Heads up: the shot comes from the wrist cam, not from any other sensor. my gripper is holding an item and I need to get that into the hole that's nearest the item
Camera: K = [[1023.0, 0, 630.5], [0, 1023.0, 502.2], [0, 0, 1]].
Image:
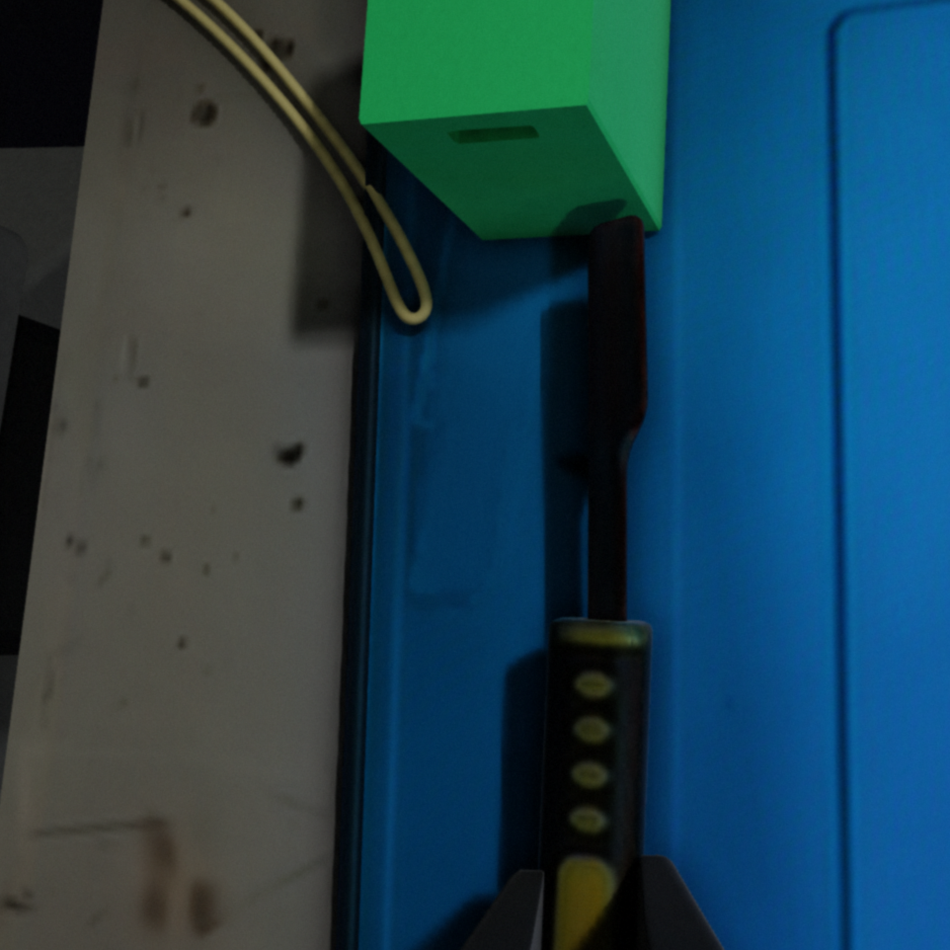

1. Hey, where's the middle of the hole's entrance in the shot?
(493, 134)
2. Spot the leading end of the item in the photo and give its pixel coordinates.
(618, 217)
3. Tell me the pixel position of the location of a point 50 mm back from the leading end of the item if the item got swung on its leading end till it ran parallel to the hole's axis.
(597, 674)
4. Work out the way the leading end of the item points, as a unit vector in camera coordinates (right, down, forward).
[0.04, -1.00, 0.06]
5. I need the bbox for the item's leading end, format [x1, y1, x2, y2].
[590, 213, 645, 220]
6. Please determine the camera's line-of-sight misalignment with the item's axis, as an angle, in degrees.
71°
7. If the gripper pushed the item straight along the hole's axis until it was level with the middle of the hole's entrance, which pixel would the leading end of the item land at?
(619, 186)
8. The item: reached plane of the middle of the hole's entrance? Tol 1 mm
No
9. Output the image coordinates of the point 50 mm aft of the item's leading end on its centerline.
(600, 673)
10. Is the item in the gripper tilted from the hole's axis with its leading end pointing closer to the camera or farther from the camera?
Closer
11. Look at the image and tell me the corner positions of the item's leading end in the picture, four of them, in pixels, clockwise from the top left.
(590, 217), (642, 213), (645, 216), (593, 220)
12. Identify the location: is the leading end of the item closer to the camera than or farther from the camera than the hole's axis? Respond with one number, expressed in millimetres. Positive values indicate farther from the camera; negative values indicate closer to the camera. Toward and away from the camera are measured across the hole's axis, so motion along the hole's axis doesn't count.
10
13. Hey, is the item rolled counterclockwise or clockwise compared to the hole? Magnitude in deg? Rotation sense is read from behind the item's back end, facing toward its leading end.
Counterclockwise, 3°
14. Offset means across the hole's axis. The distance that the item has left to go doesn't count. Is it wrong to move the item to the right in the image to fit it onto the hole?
Yes
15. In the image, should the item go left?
Yes
